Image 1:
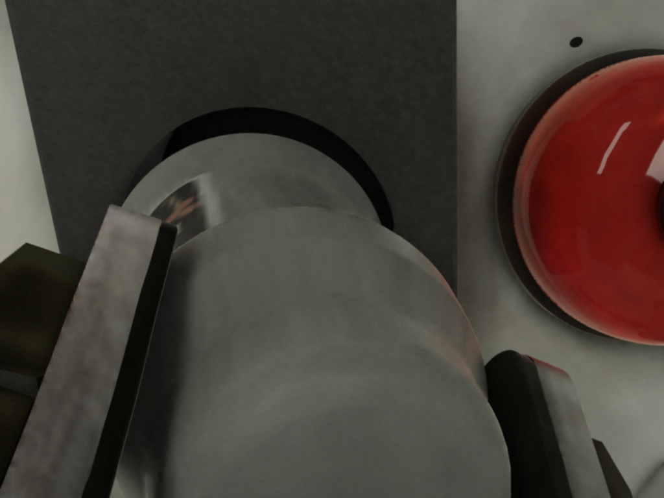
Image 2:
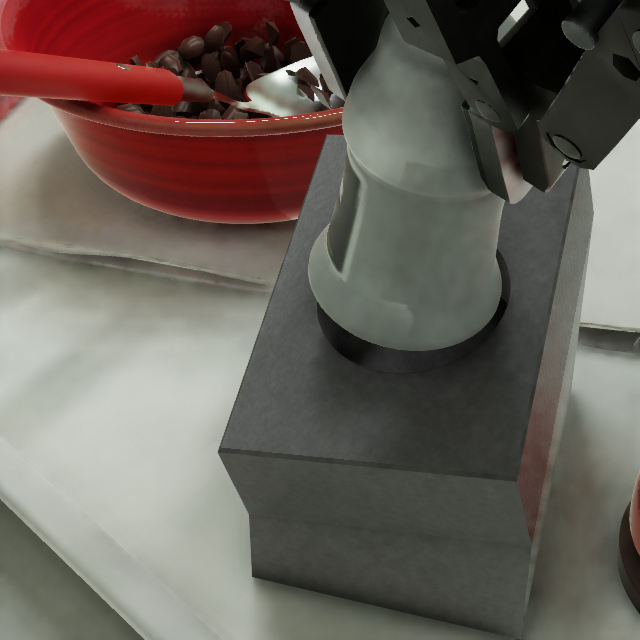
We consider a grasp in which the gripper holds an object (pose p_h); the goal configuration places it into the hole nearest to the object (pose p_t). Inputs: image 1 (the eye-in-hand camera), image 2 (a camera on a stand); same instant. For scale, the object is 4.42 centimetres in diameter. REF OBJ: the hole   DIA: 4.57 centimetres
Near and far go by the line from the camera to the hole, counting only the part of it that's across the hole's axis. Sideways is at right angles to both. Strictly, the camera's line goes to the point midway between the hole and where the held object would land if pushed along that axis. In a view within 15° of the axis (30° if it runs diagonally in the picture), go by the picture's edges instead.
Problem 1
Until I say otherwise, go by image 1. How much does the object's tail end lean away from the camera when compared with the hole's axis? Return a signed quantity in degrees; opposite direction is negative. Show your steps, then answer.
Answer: Leading end at [249, 272]
50 mm back along its center line: [302, 410]
If it were straight, that would be at [159, 483]
The difference has a component of 103.2 px nearer to the camera
At about 8.08 px/mm, that's 103.2 / 8.08 = 12.8 mm
Its tail end leans asin(12.8 / 50) = 15° that way, so its leading end points further from the camera
So: -15

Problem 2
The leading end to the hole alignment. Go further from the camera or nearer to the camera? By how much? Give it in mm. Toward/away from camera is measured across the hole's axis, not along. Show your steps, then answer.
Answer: Image 1: leading end at [249, 272], hole at [257, 243]
Image 2: leading end at [404, 279], hole at [412, 293]
Let g be the gap along the axis, d the offset away from image 1's camera, and s the offset to the right in image 1
s ≈ 0.7 mm
In image 1 it looks 4.8 mm out along the axis: 0.43 g + 0.9 d - 0.01 s = 4.8
In image 2 it looks 3.5 mm out along the axis: 0.65 g - 0.47 d - 0.59 s = 3.5
Solving: g = 7.3 mm, d = 1.8 mm
So: Nearer, 1.8 mm

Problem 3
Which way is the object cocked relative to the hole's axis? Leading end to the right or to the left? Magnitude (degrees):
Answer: Left, 12°
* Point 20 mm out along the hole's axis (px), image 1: [233, 298]
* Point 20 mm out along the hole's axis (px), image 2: [396, 236]
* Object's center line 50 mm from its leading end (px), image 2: [439, 109]
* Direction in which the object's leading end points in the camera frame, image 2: [-0.10, 0.67, 0.73]
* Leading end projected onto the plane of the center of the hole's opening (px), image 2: [409, 299]
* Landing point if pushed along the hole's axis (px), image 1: [257, 254]

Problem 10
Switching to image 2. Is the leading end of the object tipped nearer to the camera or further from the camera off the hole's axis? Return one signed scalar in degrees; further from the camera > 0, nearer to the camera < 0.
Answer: 0
